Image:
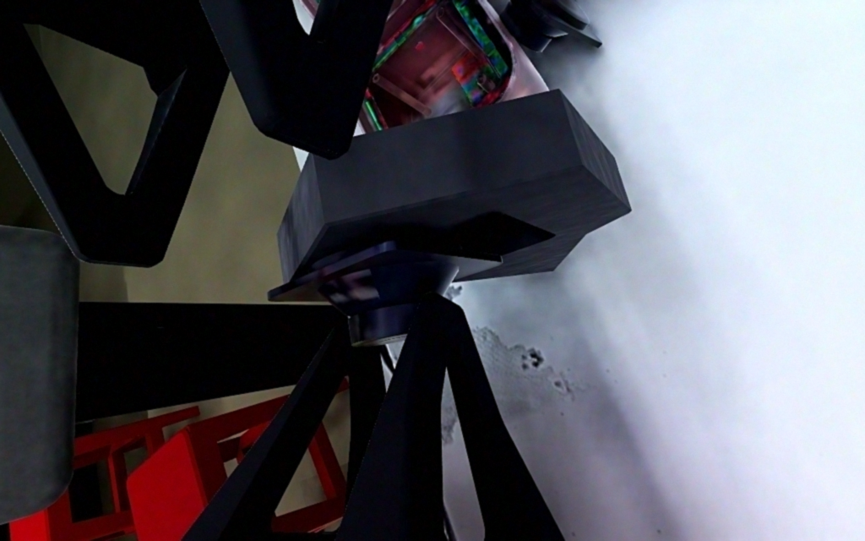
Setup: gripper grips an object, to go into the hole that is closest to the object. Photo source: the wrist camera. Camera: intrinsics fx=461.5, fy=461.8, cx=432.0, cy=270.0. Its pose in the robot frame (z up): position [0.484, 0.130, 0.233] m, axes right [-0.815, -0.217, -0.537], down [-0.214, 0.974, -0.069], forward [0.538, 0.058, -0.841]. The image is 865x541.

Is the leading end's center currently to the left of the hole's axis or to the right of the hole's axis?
Left
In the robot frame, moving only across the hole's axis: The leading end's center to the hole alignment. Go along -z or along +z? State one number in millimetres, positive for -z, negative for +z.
23
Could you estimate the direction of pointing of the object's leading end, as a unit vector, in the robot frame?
[0.46, -0.89, -0.01]
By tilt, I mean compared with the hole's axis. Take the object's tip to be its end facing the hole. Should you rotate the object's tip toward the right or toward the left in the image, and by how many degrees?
Toward the left, 2°
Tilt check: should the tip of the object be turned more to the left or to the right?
left
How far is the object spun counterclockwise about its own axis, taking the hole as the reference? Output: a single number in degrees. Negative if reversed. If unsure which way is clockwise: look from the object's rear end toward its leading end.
5
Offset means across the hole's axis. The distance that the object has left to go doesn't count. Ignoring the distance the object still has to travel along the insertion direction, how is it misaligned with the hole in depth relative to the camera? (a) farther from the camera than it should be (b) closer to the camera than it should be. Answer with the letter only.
b
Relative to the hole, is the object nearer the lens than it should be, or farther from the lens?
Nearer
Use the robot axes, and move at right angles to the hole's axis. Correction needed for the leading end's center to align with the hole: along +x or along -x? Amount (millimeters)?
11 mm -x
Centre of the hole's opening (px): (457, 252)
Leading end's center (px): (385, 259)
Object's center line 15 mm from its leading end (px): (393, 307)
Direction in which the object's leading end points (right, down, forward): [-0.18, -0.96, 0.20]
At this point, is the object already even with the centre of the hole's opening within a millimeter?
Yes
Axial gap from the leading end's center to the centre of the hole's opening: 1 mm
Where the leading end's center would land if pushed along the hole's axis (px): (385, 257)
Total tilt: 2 degrees
